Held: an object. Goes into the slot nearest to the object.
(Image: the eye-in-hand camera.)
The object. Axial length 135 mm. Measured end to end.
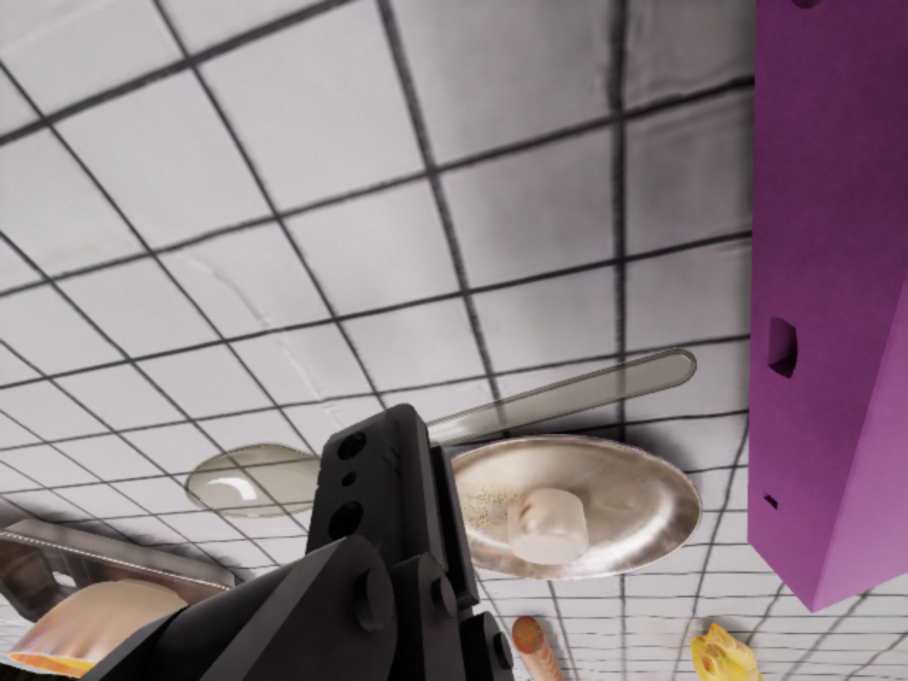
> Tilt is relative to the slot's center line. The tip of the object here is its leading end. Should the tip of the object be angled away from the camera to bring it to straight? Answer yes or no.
yes

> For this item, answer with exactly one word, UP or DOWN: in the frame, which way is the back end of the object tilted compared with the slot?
UP

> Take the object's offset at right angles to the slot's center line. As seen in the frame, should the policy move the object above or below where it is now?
Below
